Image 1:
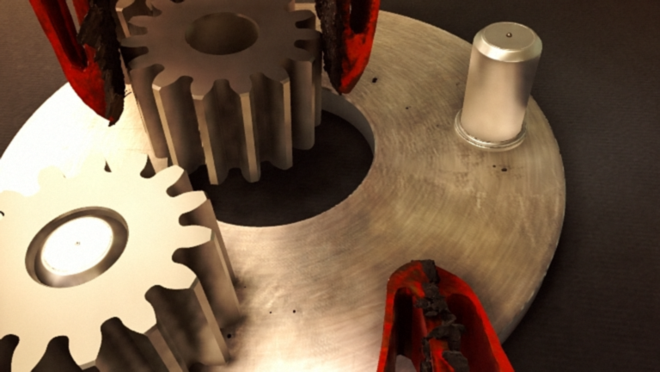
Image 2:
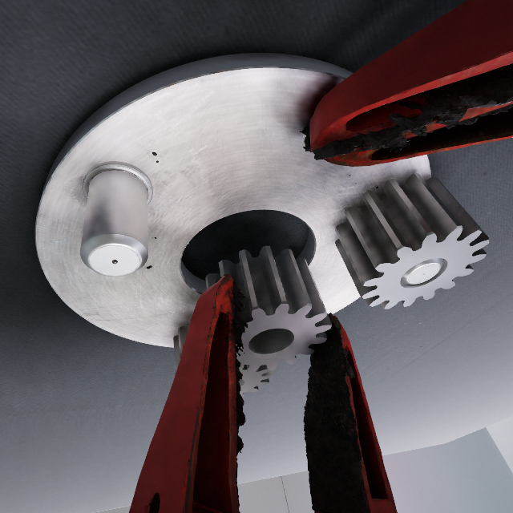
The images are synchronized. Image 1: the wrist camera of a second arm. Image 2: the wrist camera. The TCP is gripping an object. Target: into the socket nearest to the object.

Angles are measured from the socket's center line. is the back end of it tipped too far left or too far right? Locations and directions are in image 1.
right

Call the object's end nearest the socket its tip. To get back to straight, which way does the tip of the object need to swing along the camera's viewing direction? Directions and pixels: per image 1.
Toward the camera

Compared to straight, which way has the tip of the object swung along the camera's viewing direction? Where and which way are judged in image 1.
Away from the camera

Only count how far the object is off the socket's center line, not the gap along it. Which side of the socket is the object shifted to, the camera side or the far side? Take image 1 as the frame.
The far side, 6.4 mm.

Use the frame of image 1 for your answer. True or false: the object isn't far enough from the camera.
False

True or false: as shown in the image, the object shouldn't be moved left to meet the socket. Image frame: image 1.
True

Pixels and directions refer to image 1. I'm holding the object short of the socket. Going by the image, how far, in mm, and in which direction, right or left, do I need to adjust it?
7.8 mm, right

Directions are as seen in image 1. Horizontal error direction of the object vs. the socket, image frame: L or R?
L
